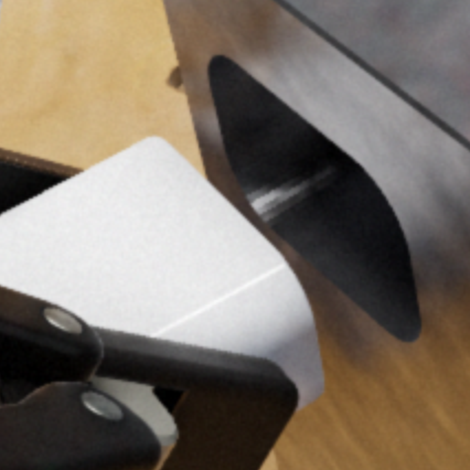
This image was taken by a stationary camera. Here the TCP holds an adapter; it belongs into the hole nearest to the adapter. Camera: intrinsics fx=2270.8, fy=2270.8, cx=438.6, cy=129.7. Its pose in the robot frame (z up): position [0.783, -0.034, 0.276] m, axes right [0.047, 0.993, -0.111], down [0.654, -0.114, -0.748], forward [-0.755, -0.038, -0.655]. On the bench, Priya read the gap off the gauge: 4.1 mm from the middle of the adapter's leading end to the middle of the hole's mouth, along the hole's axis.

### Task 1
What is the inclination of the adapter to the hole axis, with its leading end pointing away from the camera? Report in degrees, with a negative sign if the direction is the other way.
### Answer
0
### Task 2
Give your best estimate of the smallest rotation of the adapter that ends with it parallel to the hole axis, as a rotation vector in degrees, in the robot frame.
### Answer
[1, 1, 1]
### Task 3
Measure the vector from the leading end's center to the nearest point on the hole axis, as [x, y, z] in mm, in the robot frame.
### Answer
[15.0, 10.5, 22.2]
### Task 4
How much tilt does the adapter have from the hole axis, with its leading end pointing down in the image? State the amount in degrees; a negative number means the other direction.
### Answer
+1
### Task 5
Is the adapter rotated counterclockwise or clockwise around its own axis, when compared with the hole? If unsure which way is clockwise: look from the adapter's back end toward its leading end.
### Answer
clockwise
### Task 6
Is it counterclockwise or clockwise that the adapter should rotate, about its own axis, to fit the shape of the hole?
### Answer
counterclockwise
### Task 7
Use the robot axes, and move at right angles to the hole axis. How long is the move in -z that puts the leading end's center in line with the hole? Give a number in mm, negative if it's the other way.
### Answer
-22.2
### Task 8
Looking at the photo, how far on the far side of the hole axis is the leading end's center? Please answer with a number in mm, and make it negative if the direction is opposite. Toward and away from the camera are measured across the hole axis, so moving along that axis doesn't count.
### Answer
+28.6
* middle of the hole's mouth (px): [311, 197]
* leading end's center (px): [235, 264]
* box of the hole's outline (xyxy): [208, 56, 421, 342]
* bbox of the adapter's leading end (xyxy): [148, 134, 325, 396]
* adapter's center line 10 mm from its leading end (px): [173, 299]
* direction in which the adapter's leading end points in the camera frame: [0.80, -0.45, 0.40]
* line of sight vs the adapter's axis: 73 degrees
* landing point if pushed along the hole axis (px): [259, 249]
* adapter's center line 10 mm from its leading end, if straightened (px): [174, 300]
